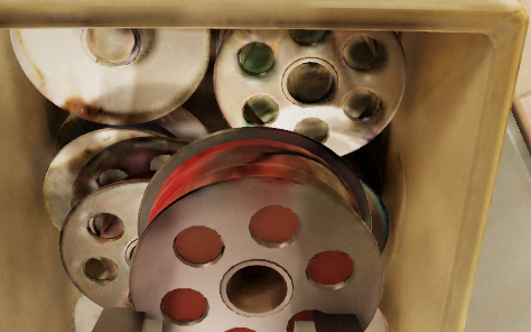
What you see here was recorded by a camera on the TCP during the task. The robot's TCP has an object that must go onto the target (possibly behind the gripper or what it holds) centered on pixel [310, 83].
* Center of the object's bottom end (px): (254, 229)
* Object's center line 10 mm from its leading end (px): (256, 283)
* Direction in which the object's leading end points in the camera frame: [-0.03, -0.60, 0.80]
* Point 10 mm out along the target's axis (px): (313, 124)
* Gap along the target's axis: 26.7 mm
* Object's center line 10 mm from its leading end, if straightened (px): (254, 290)
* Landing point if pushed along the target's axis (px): (255, 104)
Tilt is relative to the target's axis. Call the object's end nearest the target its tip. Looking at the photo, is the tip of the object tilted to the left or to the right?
To the left.
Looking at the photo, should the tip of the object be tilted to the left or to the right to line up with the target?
To the right.
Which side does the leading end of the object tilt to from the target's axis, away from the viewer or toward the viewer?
Away
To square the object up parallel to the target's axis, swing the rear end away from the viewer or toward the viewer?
Away
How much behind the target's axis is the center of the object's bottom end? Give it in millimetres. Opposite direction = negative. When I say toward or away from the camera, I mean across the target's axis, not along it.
+2.9
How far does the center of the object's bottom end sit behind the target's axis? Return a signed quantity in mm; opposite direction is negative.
+2.9
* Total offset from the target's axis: 7.9 mm
